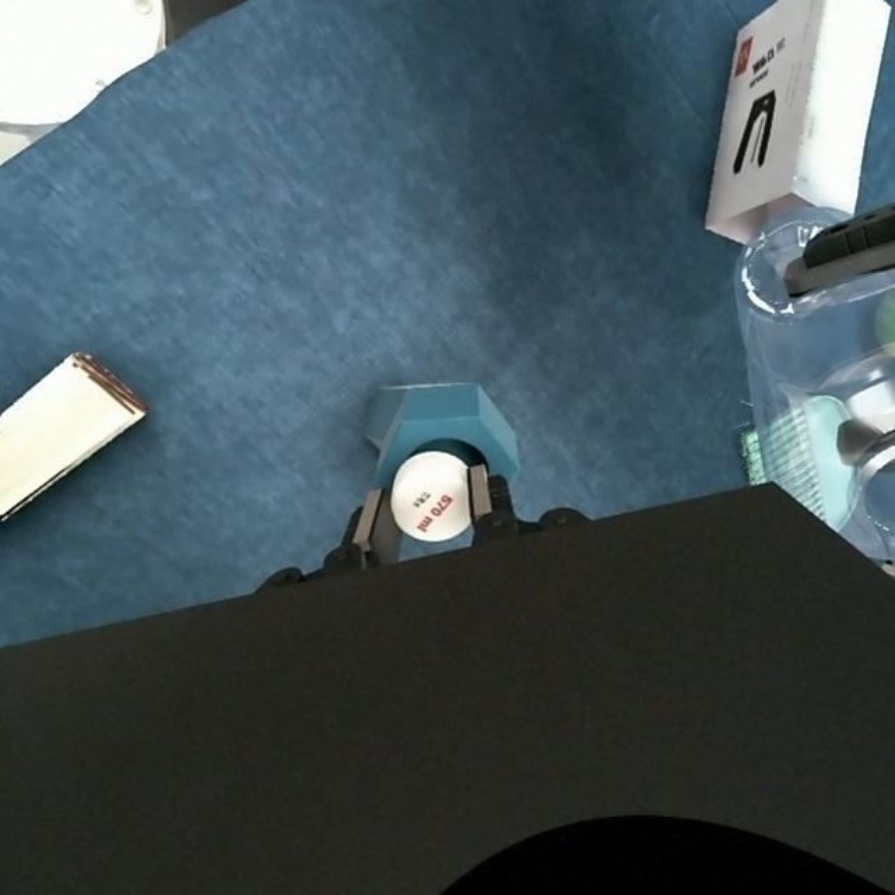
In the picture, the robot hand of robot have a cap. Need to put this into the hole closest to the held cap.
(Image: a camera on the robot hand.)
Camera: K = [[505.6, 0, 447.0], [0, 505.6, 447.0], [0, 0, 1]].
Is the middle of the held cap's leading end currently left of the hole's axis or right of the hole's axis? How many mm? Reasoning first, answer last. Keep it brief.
Leading end at [434, 486], hole at [446, 473]
Gap along the axis ≈ 3.0 mm
Pushed straight in, it lands at [434, 481]
Its miss has a component of 11.5 px left
Scale that way ≈ 2.43 px/mm
Offset = 11.5 / 2.43 = 4.7 mm
Answer: 4.7 mm left
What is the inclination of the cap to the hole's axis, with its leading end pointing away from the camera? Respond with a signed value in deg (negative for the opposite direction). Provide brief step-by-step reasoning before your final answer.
If it were straight, the cap would be seen about 39° from end-on
It's seen about 31° from end-on
Its back end leans 39 - 31 = 8° closer to the camera, so its leading end points farther from the camera
Answer: 8
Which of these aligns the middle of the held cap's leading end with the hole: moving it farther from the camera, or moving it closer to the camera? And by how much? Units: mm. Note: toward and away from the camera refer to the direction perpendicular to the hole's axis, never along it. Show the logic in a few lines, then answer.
Leading end at [434, 486], hole at [446, 473]
Gap along the axis ≈ 3.0 mm
Pushed straight in, it lands at [434, 481]
Its miss has a component of 8.6 px farther from the camera
Scale that way ≈ 1.92 px/mm
Offset = 8.6 / 1.92 = 4.5 mm
Answer: 4.5 mm closer
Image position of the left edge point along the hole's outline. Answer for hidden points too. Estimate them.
[403, 471]
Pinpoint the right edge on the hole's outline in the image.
[489, 475]
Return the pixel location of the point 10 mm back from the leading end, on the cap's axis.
[433, 499]
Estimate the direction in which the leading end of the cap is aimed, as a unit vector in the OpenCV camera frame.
[0.01, -0.45, 0.89]
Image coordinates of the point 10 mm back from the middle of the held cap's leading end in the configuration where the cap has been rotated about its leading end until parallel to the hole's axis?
[433, 502]
